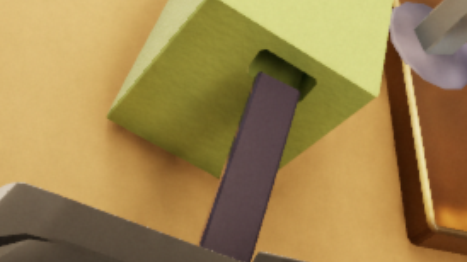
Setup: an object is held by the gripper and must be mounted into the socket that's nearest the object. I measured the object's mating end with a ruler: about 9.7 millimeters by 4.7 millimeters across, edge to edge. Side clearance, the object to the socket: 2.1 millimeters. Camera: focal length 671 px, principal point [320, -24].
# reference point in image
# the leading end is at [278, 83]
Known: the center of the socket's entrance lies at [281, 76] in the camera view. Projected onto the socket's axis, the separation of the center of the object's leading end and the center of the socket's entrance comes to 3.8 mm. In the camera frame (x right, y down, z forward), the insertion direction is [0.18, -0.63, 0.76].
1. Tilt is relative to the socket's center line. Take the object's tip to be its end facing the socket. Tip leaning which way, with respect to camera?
Toward the camera.
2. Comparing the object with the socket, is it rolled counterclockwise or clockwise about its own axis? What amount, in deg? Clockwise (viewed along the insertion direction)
counterclockwise, 3°
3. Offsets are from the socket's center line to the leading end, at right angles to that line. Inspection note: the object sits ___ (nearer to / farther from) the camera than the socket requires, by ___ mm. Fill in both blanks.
Nearer to, 2 mm
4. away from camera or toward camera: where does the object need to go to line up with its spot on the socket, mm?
away from camera, 2 mm
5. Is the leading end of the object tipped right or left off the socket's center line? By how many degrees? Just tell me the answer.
right, 1°
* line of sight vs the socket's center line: 50°
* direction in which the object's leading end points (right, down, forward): [0.24, -0.76, 0.60]
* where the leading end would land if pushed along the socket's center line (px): [282, 68]
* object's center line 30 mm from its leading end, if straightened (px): [234, 227]
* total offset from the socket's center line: 2 mm
